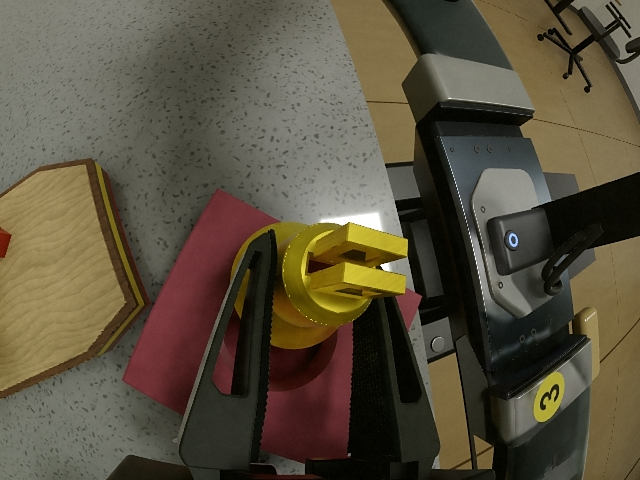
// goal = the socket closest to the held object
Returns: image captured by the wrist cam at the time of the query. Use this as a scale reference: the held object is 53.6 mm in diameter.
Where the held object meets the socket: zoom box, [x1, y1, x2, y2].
[70, 170, 380, 480]
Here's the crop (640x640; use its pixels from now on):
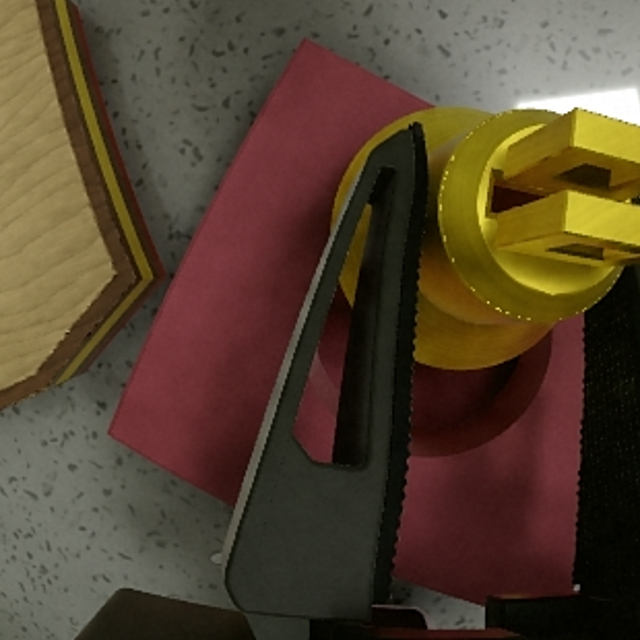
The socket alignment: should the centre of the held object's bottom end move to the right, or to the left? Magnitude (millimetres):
6.3 mm left
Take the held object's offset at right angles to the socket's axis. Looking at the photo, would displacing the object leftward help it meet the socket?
Yes
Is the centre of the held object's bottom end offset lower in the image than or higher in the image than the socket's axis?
higher
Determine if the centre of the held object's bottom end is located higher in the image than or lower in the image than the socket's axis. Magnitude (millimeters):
21.6 mm higher
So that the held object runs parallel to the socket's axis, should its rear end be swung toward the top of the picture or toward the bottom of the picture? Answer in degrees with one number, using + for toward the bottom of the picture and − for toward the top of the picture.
4
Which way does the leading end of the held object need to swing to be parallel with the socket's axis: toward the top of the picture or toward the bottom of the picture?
up
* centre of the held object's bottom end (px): (464, 236)
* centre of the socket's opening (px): (429, 337)
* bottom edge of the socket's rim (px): (430, 457)
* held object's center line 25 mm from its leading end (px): (514, 221)
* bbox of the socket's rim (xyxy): [302, 211, 551, 456]
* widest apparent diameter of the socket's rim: 251 px
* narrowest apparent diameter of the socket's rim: 245 px
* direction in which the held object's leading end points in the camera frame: [-0.40, 0.23, 0.89]
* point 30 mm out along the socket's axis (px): (444, 359)
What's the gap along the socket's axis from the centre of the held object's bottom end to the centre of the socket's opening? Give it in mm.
Unclear from nearly end-on: probably 1 to 16 mm. A look from the side would help.
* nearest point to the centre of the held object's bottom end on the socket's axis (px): (433, 343)
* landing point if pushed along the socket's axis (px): (458, 237)
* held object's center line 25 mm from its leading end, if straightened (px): (485, 231)
